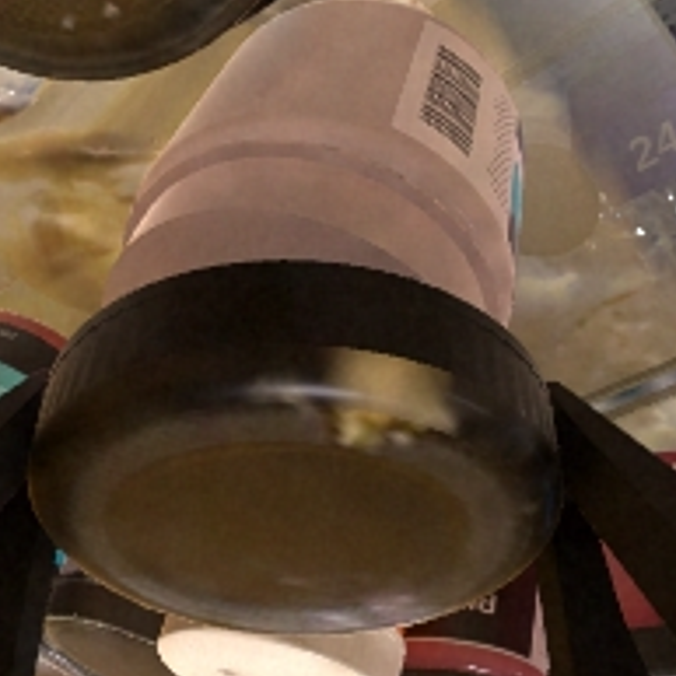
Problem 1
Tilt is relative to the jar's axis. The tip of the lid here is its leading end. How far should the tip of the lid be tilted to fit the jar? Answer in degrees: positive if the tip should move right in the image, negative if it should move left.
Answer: +13°
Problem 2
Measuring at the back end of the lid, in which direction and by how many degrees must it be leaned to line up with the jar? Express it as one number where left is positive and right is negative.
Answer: +13°
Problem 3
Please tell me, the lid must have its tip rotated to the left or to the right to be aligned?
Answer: To the right.
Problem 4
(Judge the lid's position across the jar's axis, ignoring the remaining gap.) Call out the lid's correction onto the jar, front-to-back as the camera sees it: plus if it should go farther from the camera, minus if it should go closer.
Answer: +6.8 mm
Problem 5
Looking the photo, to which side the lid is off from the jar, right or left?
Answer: Right
